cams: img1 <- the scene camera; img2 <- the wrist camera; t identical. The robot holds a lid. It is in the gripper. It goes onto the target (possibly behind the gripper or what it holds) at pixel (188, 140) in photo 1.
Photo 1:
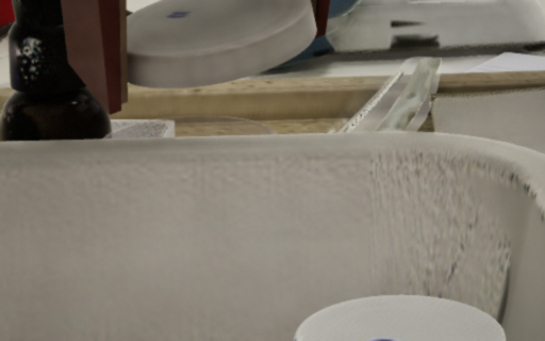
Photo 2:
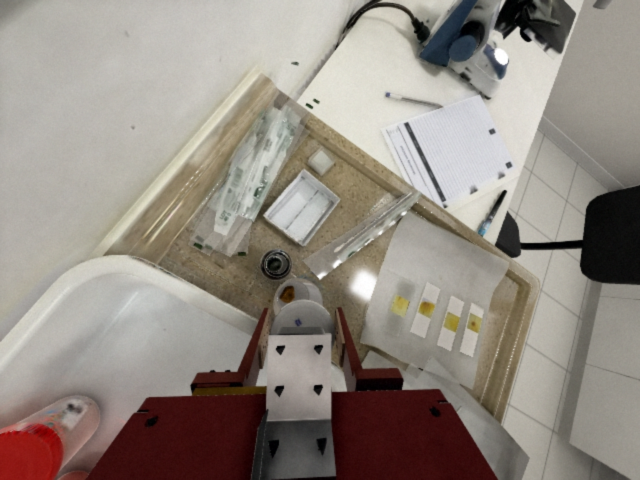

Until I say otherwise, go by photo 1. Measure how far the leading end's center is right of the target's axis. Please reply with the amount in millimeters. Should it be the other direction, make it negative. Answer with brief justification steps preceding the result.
Leading end at (215, 48), target at (188, 140)
Gap along the axis ≈ 29.8 mm
Pushed straight on, it lands at (220, 157)
Its miss has a component of 30.7 px right
Scale that way ≈ 3.69 px/mm
Offset = 30.7 / 3.69 = 8.3 mm
Answer: 8.3

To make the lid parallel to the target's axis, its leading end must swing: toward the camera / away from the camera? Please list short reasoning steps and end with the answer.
If it were straight, the lid would be seen about 76° from end-on
It's seen about 71° from end-on
Its back end leans 76 - 71 = 5° toward the camera, so its leading end points away from the camera
Answer: toward

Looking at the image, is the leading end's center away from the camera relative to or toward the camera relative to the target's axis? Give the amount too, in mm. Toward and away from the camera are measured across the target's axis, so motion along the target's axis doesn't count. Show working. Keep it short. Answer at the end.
Photo 1: leading end at (215, 48), target at (188, 140)
Photo 2: leading end at (303, 331), target at (298, 303)
Let g be the gap along the axis, d the offset away from photo 1's camera, and s the offset to the right in photo 1
s ≈ 8.3 mm
In photo 1 it looks 23.6 mm out along the axis: 0.96 g + 0.29 d = 23.6
In photo 2 it looks -12.2 mm across the axis (right is positive): 0.93 d + 0.38 s = -12.2
Solving: g = 29.6 mm, d = -16.5 mm
Answer: toward, 16.5 mm
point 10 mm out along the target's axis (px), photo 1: (186, 105)
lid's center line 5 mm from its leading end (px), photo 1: (211, 31)
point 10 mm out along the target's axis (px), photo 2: (300, 305)
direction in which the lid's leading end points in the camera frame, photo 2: [-0.06, 0.12, 0.99]
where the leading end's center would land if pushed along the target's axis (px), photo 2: (298, 323)

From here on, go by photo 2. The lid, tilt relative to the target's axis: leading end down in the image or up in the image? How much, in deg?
0°

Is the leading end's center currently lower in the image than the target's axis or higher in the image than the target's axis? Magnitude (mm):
lower, 18.6 mm

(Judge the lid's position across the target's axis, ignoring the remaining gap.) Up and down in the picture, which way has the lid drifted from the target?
Down
